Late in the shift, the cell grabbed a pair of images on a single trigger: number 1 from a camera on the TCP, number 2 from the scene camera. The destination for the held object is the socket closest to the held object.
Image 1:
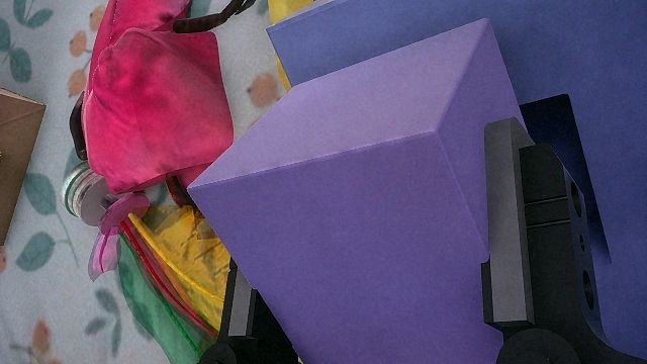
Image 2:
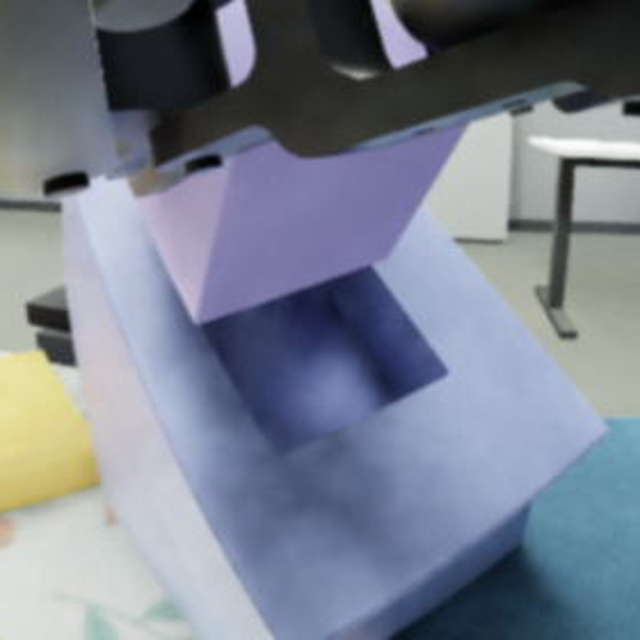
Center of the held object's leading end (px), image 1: [421, 146]
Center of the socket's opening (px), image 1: [490, 203]
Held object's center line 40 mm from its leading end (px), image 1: [370, 245]
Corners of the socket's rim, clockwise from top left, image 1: [373, 143], [567, 92], [615, 266], [432, 287]
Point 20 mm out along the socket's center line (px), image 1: [481, 242]
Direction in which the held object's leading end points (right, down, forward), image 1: [0.38, -0.54, 0.75]
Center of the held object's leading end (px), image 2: [249, 205]
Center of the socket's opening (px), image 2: [314, 324]
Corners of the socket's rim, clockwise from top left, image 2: [170, 264], [345, 228], [453, 375], [270, 458]
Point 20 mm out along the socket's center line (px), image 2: [341, 270]
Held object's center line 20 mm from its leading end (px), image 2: [268, 144]
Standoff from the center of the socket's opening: 14.9 mm
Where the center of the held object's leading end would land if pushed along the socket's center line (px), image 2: [236, 247]
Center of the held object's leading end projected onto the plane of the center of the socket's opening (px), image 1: [432, 124]

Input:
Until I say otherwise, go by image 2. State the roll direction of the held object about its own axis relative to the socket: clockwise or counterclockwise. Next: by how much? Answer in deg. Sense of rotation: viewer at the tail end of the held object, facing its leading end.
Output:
Counterclockwise, 1°

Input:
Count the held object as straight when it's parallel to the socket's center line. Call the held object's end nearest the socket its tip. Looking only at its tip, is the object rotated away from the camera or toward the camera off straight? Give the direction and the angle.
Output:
Away from the camera, 6°

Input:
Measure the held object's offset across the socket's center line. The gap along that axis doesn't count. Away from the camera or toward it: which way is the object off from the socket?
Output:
away

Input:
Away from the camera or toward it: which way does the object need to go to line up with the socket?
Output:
toward
